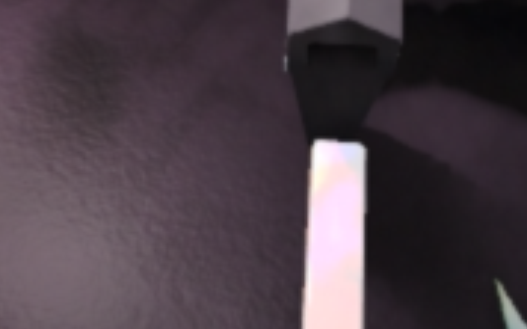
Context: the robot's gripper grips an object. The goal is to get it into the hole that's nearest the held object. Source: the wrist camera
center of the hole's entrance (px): (342, 56)
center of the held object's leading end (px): (338, 146)
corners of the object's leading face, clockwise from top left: (313, 137), (366, 142), (363, 155), (311, 151)
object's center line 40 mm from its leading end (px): (333, 299)
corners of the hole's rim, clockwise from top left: (307, 42), (380, 46), (375, 70), (304, 66)
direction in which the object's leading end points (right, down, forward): [0.06, -0.82, 0.57]
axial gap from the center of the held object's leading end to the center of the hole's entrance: 21.1 mm
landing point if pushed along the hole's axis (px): (340, 68)
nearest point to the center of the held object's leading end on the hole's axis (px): (340, 135)
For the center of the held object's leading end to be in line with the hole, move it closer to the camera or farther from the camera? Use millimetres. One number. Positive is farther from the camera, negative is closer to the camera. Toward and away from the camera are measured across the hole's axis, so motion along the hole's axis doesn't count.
-4.8
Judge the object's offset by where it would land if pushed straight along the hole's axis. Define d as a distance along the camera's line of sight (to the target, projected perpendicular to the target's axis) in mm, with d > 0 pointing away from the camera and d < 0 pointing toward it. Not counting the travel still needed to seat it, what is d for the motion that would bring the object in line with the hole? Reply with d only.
-4.8
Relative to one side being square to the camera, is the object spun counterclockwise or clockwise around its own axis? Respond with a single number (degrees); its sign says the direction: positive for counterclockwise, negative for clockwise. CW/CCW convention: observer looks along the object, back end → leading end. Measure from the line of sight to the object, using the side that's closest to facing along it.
-6
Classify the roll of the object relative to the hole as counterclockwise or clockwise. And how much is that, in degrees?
clockwise, 2°
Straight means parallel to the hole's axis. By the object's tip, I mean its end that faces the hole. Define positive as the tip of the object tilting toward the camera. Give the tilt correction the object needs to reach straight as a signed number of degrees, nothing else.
9
